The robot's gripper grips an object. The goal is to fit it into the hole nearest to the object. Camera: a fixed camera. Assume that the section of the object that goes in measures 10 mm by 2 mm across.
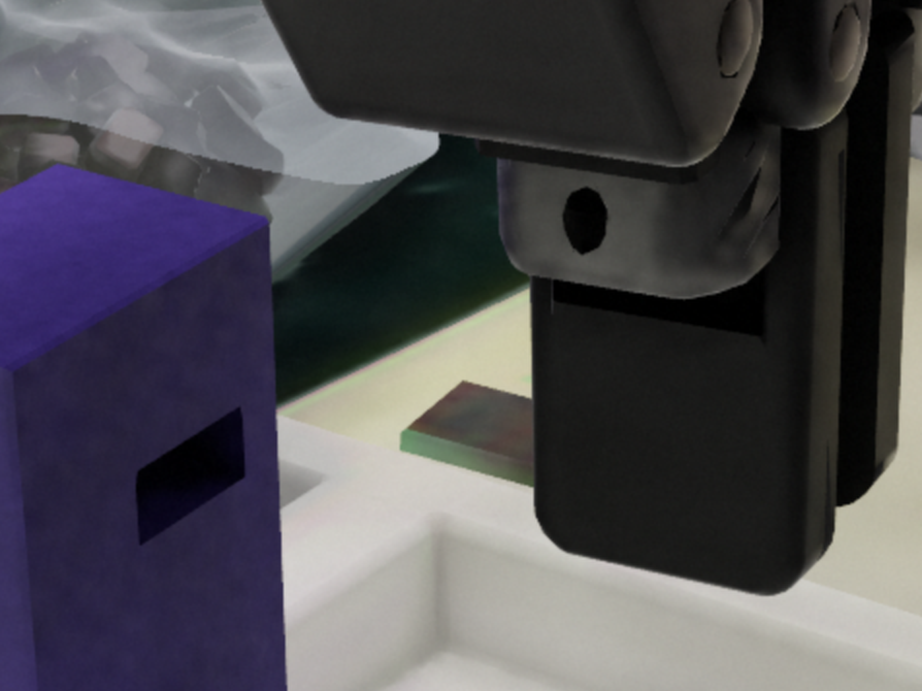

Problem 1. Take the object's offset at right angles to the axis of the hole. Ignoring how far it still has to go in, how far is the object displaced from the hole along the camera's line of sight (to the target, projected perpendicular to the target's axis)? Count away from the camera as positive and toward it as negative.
-4.9 mm
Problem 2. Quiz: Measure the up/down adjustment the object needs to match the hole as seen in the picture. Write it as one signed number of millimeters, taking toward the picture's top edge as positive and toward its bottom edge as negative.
-10.7 mm
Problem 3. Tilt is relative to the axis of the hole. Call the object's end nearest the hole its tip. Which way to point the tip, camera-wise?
Away from the camera.
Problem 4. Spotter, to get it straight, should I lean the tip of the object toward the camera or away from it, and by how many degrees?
Away from the camera, 5°
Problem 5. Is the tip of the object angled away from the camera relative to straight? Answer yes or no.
no
